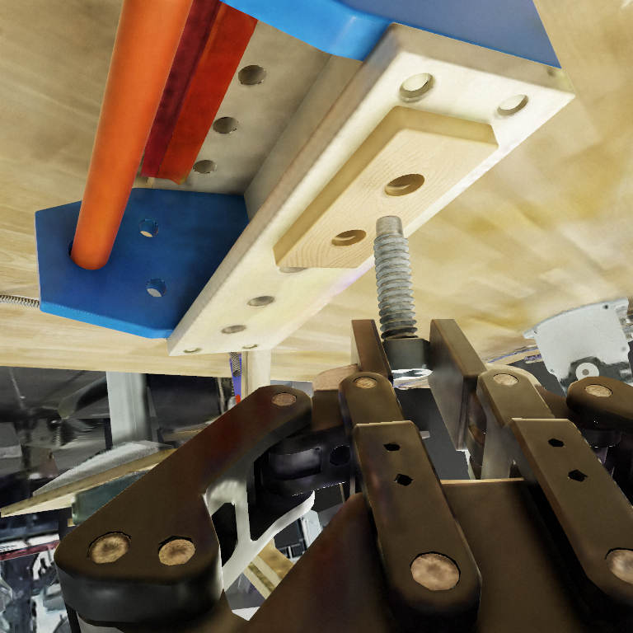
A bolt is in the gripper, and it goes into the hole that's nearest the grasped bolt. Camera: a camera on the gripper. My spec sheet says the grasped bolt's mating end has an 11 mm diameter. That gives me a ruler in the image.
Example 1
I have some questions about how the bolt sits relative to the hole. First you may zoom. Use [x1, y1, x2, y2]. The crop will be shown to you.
[290, 130, 480, 320]
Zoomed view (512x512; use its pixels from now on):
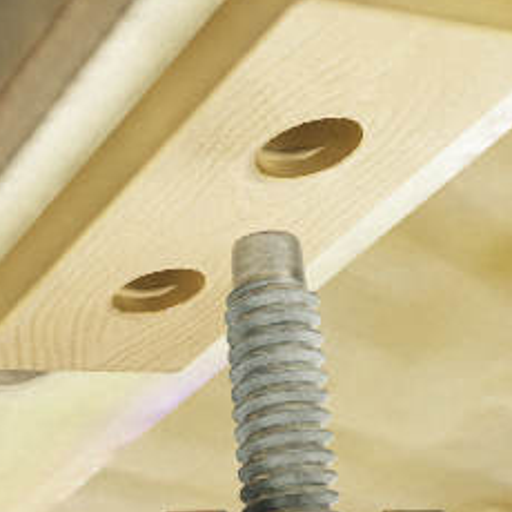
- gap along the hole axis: 11.2 mm
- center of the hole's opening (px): (309, 150)
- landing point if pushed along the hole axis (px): (242, 162)
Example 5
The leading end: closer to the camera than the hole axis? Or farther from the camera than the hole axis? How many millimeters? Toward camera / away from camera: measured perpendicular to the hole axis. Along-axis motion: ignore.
closer, 2.4 mm
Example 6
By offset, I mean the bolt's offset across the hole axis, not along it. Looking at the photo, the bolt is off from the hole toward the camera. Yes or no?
Yes
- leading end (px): (265, 243)
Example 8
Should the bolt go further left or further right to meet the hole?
right
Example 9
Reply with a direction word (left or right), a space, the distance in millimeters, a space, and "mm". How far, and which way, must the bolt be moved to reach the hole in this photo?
right 8.2 mm
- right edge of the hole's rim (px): (364, 132)
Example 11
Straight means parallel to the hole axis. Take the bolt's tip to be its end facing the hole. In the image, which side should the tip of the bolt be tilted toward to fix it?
Left
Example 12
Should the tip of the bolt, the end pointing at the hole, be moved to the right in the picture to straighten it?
No
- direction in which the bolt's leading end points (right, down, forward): [-0.05, -0.96, 0.28]
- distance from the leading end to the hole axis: 8.5 mm
